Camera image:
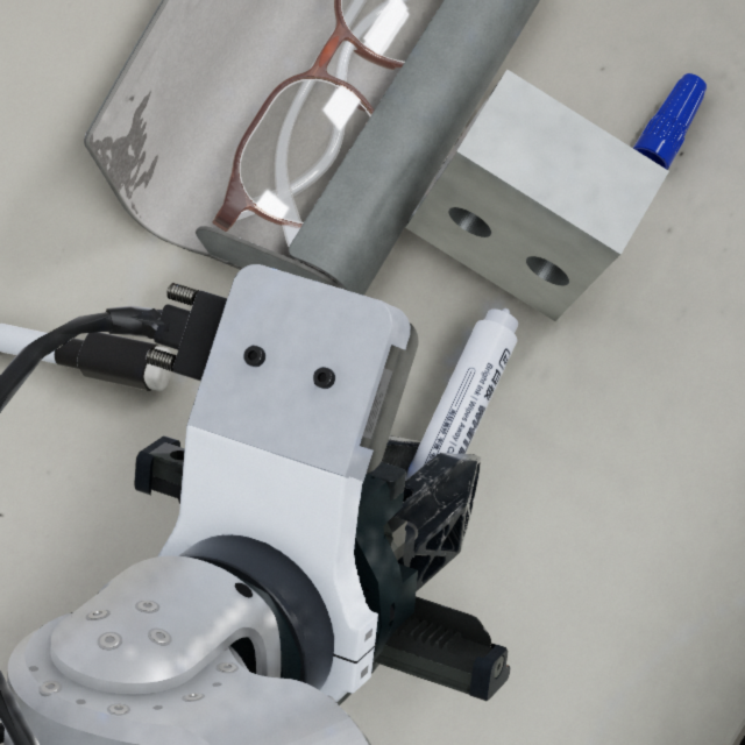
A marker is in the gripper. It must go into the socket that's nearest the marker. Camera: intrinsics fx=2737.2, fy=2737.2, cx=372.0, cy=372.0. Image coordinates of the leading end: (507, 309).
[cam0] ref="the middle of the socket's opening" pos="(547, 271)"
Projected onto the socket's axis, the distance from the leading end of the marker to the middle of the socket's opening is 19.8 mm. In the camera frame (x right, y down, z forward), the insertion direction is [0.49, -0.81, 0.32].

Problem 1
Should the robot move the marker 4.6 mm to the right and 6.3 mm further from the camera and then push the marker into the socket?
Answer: No. Swing the marker's back end 5 degrees to the left and 2 degrees further from the camera, pivoting on its leading end. Then make that move, and slide it straight in.
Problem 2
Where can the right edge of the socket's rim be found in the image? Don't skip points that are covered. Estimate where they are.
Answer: (568, 283)
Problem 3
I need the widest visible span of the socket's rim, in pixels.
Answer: 49 px
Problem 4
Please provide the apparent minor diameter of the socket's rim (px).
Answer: 19 px
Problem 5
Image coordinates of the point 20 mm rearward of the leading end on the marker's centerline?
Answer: (481, 365)
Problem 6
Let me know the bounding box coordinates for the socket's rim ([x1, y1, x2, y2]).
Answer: [526, 256, 569, 285]
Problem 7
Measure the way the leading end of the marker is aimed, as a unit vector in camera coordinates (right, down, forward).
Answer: [0.40, -0.84, 0.36]
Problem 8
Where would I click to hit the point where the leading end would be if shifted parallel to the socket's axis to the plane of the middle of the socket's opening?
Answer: (538, 256)
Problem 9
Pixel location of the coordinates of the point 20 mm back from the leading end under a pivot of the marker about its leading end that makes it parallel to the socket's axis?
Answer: (475, 363)
